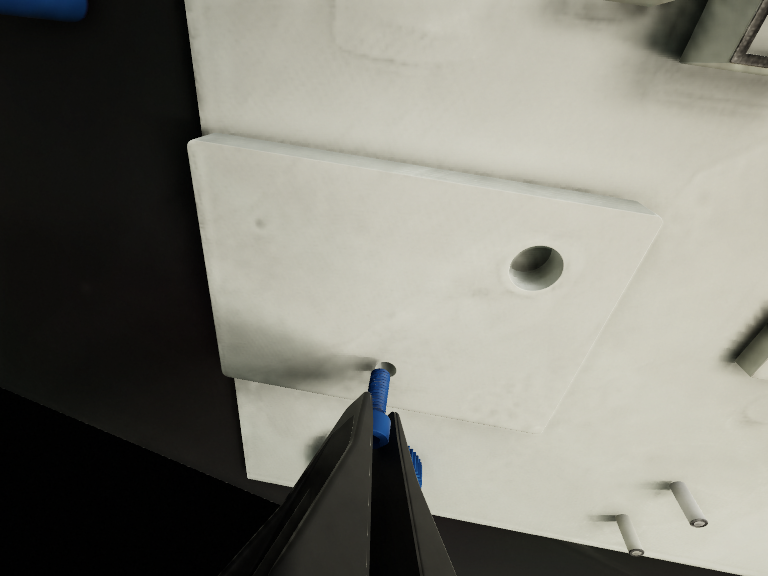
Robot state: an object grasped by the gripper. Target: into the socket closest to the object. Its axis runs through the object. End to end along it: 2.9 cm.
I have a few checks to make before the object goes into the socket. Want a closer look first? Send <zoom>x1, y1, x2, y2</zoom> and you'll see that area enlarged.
<zoom>320, 330, 430, 440</zoom>
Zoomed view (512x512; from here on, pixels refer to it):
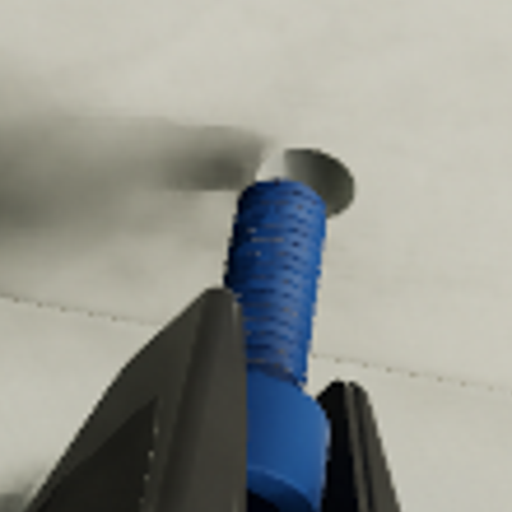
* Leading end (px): (282, 209)
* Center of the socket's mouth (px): (305, 186)
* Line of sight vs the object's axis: 52°
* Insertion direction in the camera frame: [0.12, -0.52, 0.84]
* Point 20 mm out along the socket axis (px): (277, 359)
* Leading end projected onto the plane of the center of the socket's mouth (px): (291, 159)
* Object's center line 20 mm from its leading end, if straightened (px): (249, 394)
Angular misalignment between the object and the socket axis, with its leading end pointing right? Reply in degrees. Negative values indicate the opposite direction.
-1
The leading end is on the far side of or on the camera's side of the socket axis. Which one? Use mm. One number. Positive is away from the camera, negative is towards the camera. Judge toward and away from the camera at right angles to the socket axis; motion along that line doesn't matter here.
-3.0
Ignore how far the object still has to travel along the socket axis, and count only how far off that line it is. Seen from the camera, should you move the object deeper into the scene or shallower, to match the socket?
Deeper
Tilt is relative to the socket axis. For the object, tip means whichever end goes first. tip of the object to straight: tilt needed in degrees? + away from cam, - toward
+6°
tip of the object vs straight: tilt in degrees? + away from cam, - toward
-6°
